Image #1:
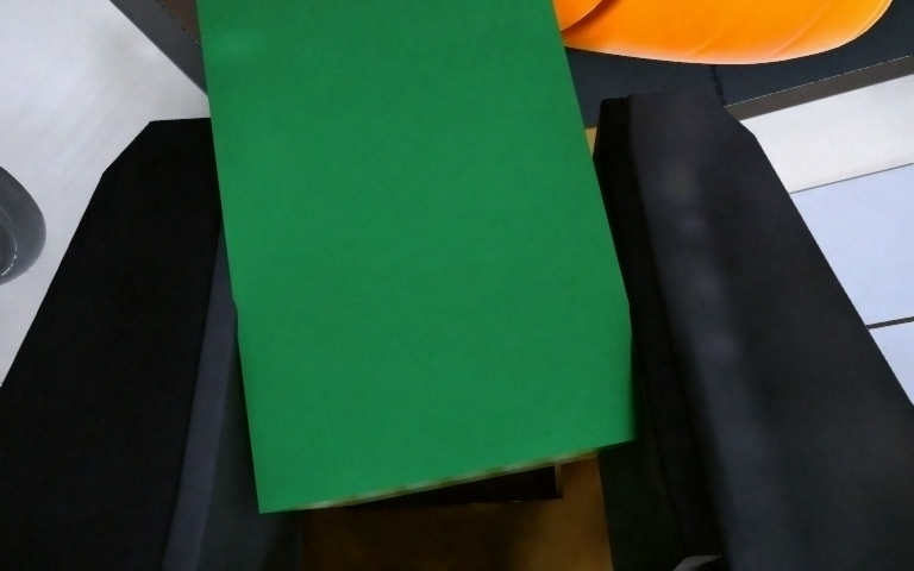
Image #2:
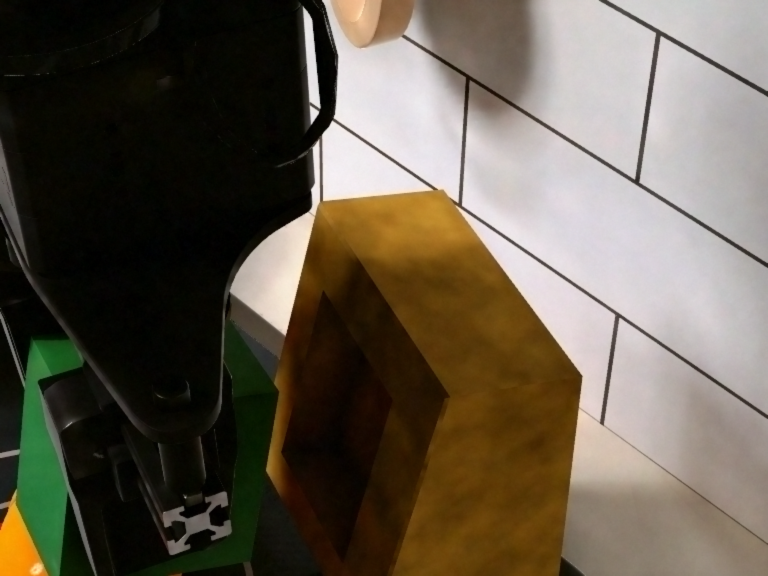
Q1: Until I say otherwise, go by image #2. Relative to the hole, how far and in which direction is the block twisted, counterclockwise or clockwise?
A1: It's twisted 8° counterclockwise.
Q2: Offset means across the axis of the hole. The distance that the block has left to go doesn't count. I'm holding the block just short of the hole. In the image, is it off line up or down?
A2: up
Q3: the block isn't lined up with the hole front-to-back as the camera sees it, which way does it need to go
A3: forward, toward the camera
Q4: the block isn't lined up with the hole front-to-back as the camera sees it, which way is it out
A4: back, away from the camera
